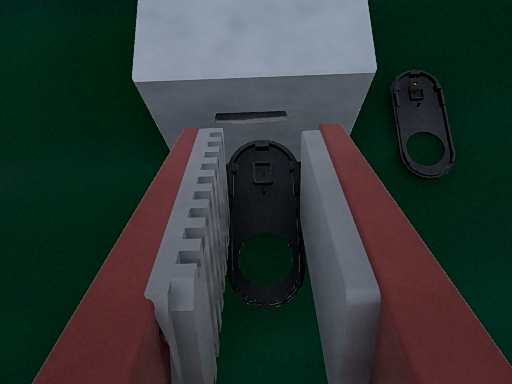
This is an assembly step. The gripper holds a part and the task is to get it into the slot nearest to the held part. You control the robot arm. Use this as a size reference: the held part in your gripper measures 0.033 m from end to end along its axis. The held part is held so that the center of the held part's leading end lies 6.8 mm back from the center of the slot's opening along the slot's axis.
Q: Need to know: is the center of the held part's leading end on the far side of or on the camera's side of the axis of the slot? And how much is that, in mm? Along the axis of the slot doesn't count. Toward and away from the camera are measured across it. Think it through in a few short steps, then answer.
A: Leading end at (261, 139), slot at (251, 117)
Gap along the axis ≈ 6.8 mm
Pushed straight in, it lands at (260, 109)
Its miss has a component of 8.0 px towards the camera
Scale that way ≈ 2.36 px/mm
Offset = 8.0 / 2.36 = 3.4 mm
Answer: 3.4 mm to the camera's side
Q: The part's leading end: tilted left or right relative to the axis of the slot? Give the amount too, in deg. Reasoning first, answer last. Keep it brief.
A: Leading end at (261, 139)
30 mm back along its center line: (266, 292)
If it were straight, that would be at (267, 292)
The difference has a component of 0.7 px left
At about 5.61 px/mm, that's 0.7 / 5.61 = 0.1 mm
Its tail end leans asin(0.1 / 30) = 0° that way
Answer: 0 deg
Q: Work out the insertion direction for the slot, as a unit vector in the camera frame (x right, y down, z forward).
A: [-0.03, -0.95, 0.32]
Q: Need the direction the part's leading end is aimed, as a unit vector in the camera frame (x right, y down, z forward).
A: [-0.02, -0.95, 0.31]
